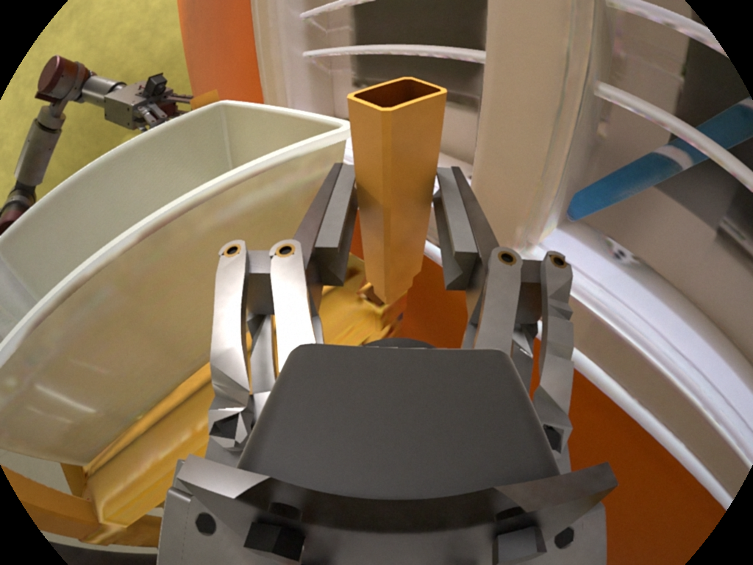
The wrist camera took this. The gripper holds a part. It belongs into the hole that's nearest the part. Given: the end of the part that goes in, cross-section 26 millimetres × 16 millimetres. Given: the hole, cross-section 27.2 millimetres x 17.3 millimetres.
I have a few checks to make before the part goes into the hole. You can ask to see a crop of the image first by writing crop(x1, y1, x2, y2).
crop(260, 140, 480, 360)
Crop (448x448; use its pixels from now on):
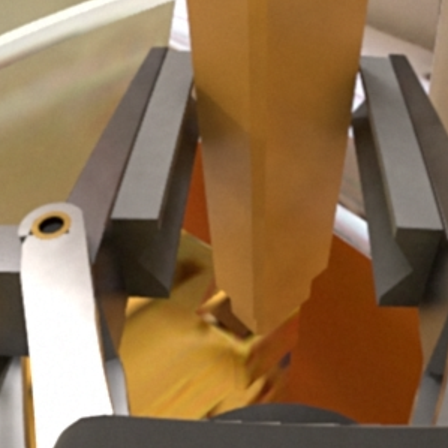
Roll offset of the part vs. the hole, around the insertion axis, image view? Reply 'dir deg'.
cw 5.0
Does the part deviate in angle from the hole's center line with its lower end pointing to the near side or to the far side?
far side
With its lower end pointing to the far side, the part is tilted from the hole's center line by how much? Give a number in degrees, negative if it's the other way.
13.3
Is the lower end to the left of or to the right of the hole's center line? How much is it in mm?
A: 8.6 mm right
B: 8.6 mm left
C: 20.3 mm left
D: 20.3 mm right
A
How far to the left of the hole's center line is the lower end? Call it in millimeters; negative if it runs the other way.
-8.6
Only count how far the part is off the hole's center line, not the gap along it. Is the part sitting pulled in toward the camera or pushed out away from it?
Pulled in toward the camera, 7.9 mm.
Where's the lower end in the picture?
(271, 301)
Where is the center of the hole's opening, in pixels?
(247, 303)
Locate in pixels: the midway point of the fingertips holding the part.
(277, 84)
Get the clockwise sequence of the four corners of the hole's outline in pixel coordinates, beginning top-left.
(206, 311), (255, 274), (288, 295), (239, 335)
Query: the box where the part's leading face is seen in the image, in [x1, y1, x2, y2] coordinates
[229, 267, 312, 338]
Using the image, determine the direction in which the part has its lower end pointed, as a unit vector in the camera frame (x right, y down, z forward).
[0.03, 0.52, 0.85]
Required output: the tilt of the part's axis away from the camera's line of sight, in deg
30.2°
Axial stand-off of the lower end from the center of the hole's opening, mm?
9.2 mm
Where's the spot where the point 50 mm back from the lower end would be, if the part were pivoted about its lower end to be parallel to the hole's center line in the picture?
(273, 186)
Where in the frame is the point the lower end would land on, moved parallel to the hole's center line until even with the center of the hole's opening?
(270, 319)
